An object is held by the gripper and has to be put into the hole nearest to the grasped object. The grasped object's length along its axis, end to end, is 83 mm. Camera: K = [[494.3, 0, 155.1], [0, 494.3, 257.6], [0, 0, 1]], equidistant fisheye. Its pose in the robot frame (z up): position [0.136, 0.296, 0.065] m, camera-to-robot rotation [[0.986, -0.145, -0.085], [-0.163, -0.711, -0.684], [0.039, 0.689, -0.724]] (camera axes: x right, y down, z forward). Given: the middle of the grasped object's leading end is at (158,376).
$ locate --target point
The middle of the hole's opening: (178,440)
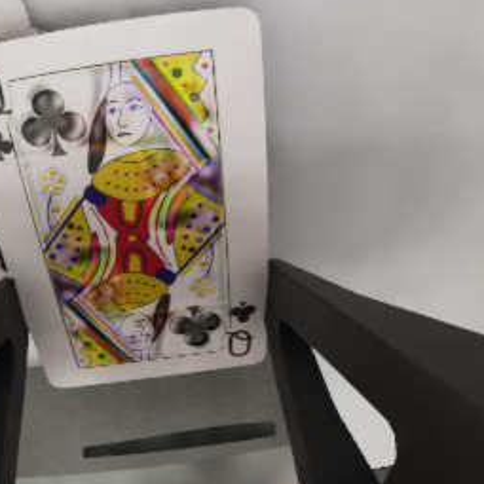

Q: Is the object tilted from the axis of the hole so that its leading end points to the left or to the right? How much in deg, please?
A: 4.1° left
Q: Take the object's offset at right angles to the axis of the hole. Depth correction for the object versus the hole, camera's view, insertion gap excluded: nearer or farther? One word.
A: nearer
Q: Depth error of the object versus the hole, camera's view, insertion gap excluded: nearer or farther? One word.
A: farther
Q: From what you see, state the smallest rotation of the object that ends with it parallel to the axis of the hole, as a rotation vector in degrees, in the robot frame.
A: [9, 0, 2]
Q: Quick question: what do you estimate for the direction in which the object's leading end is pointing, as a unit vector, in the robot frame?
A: [-0.04, -0.99, 0.16]
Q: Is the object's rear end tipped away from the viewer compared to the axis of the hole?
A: Yes
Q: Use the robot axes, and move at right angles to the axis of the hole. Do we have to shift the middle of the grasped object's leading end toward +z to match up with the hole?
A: Yes
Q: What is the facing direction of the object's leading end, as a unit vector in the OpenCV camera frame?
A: [0.13, 0.82, 0.56]
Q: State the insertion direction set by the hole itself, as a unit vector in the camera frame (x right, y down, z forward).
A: [0.16, 0.71, 0.68]
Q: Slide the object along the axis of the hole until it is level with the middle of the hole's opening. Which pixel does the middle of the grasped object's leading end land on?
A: (175,434)
